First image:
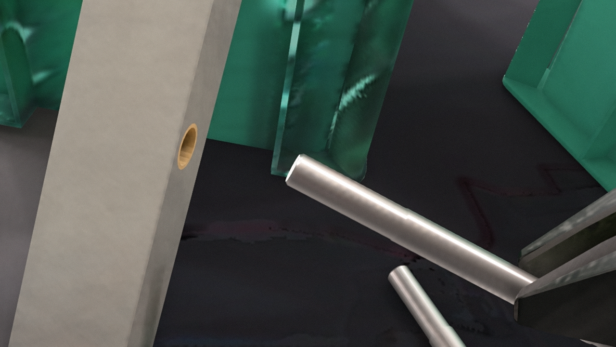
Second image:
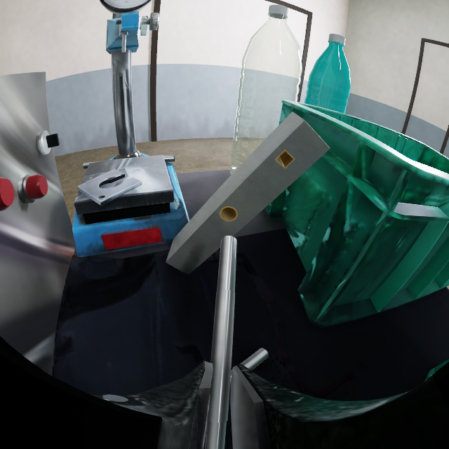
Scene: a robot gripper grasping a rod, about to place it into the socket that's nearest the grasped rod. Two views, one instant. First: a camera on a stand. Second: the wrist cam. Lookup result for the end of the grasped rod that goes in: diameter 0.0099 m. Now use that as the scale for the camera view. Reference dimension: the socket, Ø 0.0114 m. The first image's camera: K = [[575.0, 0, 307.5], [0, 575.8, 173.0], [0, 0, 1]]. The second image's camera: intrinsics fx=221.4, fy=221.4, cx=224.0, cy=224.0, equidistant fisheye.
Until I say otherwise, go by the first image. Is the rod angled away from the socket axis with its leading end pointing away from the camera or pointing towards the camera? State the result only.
Towards
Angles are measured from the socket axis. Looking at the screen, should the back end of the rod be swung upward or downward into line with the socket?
upward
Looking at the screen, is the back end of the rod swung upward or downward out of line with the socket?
downward
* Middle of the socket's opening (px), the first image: (187, 146)
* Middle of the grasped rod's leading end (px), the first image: (292, 167)
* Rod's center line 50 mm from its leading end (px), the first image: (442, 247)
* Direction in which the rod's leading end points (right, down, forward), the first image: [-0.88, -0.46, -0.12]
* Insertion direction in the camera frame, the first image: [-0.95, -0.29, 0.09]
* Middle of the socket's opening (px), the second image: (228, 213)
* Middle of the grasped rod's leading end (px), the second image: (229, 239)
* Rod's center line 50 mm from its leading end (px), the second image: (224, 319)
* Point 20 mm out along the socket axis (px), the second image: (227, 231)
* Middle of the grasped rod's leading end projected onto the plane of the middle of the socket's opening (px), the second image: (231, 211)
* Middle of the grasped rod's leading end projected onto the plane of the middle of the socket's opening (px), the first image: (190, 136)
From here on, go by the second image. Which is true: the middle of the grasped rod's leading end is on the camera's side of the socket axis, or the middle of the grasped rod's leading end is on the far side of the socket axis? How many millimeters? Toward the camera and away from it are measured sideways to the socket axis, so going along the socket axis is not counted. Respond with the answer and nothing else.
Camera's side, 2.4 mm
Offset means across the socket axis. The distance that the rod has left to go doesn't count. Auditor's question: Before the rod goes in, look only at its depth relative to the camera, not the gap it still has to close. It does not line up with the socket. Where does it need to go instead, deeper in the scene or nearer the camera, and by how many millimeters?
Deeper in the scene, 2.4 mm
